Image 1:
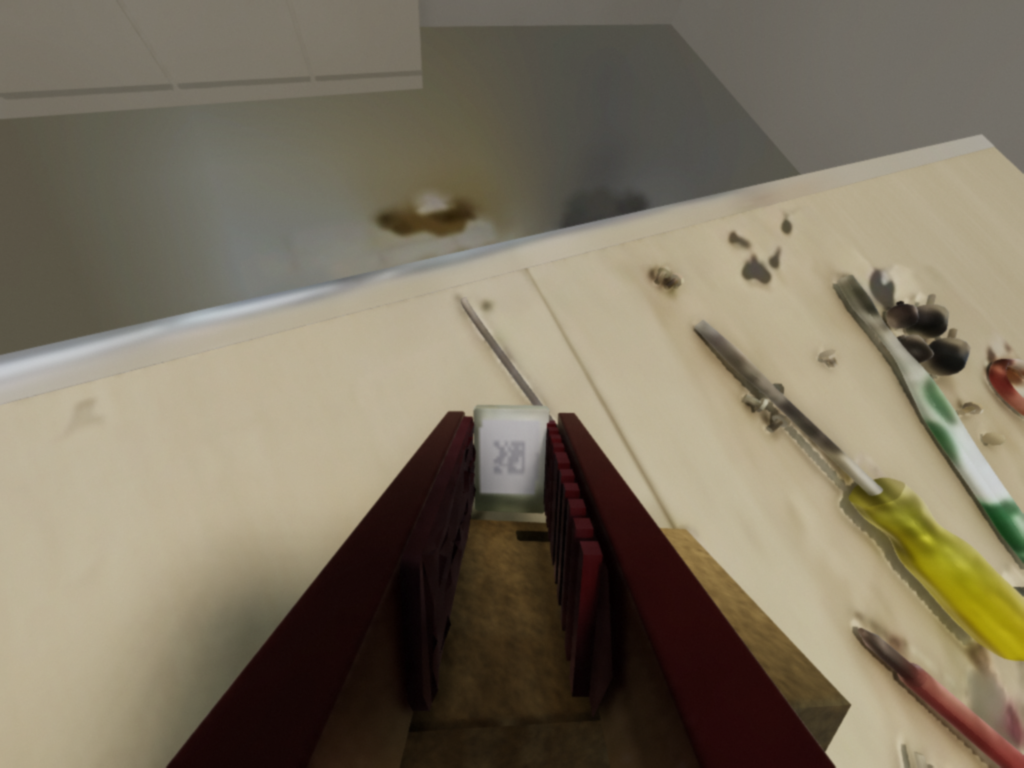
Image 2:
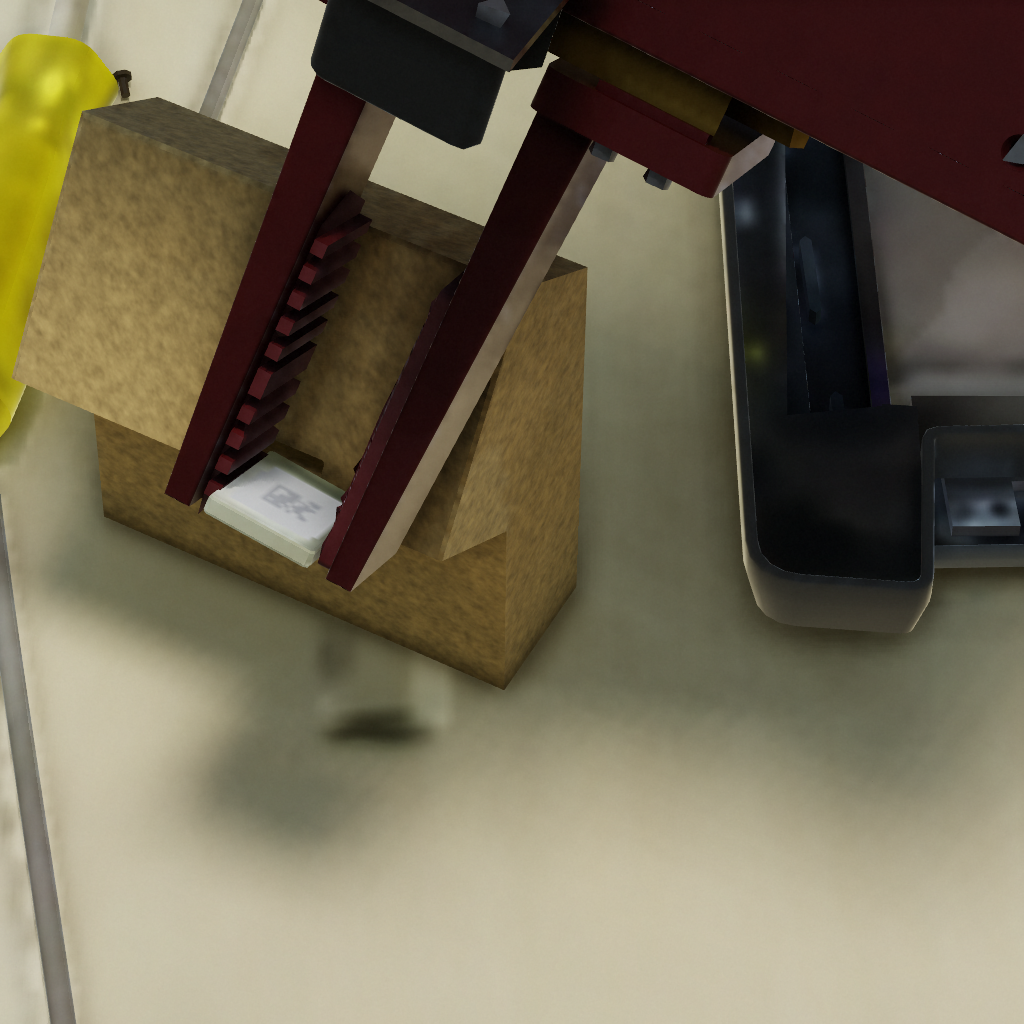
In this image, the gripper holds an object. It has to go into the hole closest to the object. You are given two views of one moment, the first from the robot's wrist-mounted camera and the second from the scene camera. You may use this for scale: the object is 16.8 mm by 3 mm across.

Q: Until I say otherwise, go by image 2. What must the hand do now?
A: Tilt the object's tail end 6° toward the top of the picture and 4° further from the camera, pivoting on its leading end. Turn it 9° anticlockwise, as seen from its tail end. Move the object 7.1 mm toward the top of the picture and 9.4 mm further from the camera. Then push it straight in.
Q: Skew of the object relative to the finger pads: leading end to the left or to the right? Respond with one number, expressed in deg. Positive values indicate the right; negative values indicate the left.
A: 0
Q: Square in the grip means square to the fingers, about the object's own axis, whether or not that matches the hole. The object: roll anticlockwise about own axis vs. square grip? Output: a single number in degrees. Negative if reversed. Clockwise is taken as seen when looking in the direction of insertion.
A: -1
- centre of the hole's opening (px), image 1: (550, 536)
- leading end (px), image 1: (509, 509)
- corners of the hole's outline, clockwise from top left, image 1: (515, 530), (580, 532), (585, 543), (517, 540)
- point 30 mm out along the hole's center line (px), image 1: (573, 426)
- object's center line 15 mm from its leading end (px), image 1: (511, 451)
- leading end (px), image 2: (317, 485)
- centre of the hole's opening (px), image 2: (269, 451)
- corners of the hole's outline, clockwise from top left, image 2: (221, 417), (325, 461), (318, 484), (214, 440)
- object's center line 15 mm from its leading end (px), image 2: (283, 511)
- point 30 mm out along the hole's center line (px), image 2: (174, 486)
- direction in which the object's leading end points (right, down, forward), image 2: [0.28, -0.25, 0.93]
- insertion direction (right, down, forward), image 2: [0.39, -0.18, 0.91]
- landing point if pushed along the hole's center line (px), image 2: (340, 476)
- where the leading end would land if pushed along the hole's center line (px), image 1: (505, 537)
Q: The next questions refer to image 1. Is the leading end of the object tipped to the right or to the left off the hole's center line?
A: right
